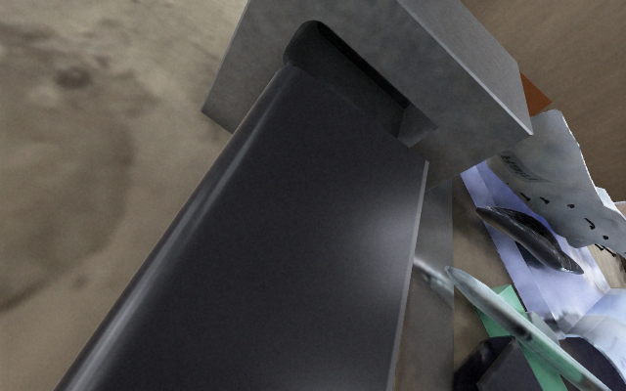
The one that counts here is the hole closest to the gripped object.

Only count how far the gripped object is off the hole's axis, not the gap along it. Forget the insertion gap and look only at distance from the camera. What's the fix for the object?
Move it toward the camera.
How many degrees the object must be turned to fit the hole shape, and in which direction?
3° clockwise
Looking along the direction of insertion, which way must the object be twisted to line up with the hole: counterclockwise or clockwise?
clockwise
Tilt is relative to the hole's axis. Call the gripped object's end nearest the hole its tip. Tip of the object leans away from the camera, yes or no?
No
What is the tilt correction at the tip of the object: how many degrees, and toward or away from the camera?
5° away from the camera
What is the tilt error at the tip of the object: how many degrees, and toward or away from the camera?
5° toward the camera
